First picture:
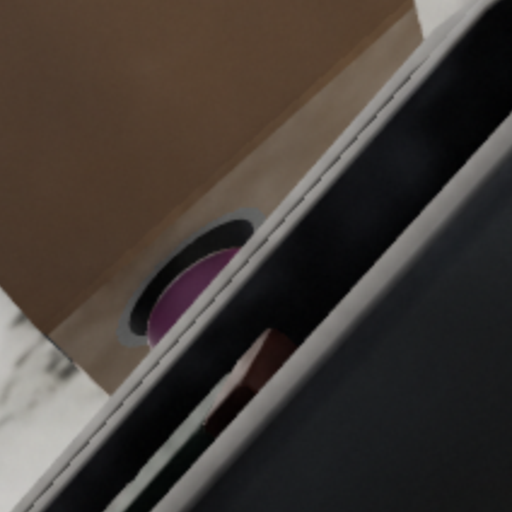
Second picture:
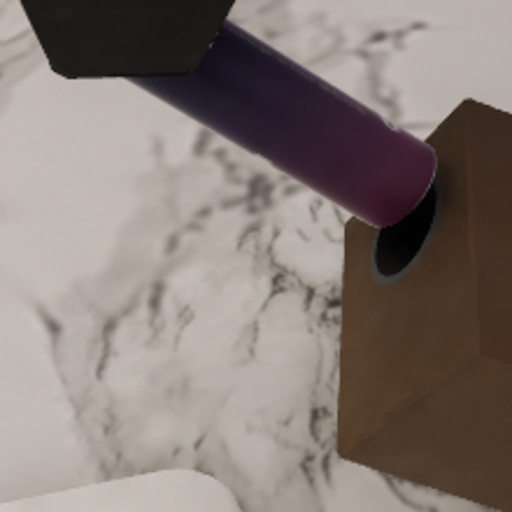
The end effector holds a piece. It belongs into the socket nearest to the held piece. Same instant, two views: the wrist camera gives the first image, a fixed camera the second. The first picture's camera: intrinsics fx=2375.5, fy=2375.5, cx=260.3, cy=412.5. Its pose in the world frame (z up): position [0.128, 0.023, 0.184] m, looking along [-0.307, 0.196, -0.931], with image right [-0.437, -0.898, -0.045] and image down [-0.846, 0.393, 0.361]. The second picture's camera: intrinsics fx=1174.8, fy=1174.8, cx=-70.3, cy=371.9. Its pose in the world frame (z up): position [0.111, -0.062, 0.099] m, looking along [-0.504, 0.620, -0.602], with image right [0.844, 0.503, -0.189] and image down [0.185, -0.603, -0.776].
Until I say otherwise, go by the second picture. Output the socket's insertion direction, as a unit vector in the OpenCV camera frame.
[0.95, 0.31, 0.11]
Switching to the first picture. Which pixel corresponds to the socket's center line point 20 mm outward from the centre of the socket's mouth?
(375, 478)
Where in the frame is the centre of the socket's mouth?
(191, 278)
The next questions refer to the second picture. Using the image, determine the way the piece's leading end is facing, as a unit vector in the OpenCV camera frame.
[0.87, 0.43, 0.25]
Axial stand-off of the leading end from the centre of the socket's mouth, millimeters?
3.2 mm
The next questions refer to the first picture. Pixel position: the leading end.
(201, 296)
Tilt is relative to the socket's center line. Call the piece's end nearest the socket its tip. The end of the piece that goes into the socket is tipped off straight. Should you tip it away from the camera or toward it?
toward
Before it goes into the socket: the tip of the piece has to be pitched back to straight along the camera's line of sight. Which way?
Toward the lens
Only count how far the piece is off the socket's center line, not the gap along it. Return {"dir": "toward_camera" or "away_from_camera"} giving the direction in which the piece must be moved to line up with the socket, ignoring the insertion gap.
{"dir": "away_from_camera"}
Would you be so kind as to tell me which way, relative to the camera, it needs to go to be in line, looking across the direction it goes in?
Away from the camera
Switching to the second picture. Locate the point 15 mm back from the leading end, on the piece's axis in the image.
(296, 122)
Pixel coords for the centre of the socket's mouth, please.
(404, 227)
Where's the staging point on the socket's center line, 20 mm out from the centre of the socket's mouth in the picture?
(242, 169)
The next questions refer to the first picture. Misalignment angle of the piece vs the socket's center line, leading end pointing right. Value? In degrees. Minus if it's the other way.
2
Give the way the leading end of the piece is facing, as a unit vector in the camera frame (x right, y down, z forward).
[-0.57, -0.68, 0.46]
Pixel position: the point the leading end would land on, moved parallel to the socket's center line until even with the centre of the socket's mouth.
(172, 264)
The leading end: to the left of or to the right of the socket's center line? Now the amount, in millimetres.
0.4 mm left
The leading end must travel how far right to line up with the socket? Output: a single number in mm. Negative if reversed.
0.4
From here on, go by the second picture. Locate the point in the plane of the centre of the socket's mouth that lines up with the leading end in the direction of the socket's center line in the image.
(430, 198)
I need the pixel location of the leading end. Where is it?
(404, 189)
